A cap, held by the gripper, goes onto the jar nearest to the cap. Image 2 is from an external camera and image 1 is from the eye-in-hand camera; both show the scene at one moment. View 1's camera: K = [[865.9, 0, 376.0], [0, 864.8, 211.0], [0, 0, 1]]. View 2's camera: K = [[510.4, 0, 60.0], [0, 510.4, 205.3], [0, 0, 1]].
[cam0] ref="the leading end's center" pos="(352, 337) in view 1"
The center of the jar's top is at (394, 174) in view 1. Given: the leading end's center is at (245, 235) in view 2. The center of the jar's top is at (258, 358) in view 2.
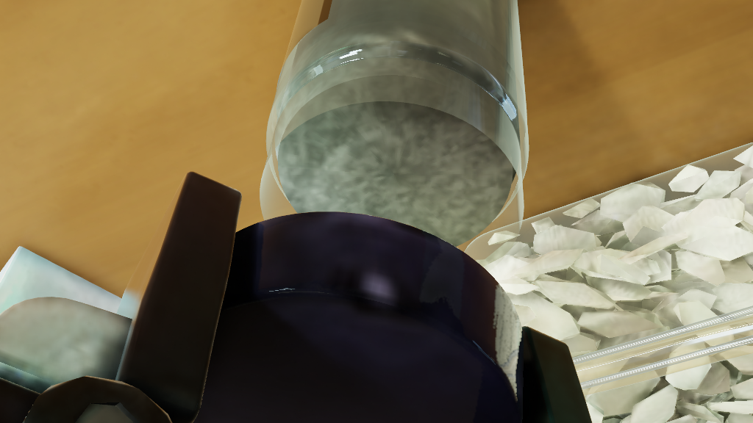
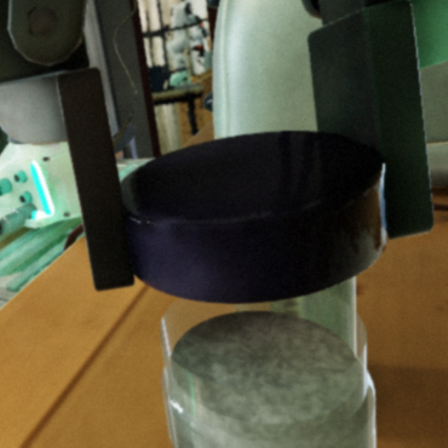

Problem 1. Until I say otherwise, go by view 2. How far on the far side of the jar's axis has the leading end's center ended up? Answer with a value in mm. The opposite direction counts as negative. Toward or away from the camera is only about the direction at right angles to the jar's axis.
-4.5

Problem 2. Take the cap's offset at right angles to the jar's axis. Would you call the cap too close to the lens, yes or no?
Yes

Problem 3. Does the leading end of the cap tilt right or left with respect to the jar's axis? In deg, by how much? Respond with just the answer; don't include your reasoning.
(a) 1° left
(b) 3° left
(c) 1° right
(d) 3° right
d

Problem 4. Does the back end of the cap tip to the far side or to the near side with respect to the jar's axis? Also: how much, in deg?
Near side, 2°

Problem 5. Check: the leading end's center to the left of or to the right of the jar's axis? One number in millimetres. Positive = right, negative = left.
-0.4

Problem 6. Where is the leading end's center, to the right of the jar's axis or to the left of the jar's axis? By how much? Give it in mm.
Left, 0.4 mm
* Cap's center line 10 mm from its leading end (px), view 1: (340, 399)
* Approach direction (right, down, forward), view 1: [0.08, -0.67, 0.74]
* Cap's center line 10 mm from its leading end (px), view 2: (238, 185)
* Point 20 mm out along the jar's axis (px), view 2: (251, 275)
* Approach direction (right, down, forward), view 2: [0.20, 0.93, 0.32]
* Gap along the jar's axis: 30.6 mm
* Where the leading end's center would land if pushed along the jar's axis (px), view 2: (257, 372)
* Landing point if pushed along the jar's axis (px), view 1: (371, 187)
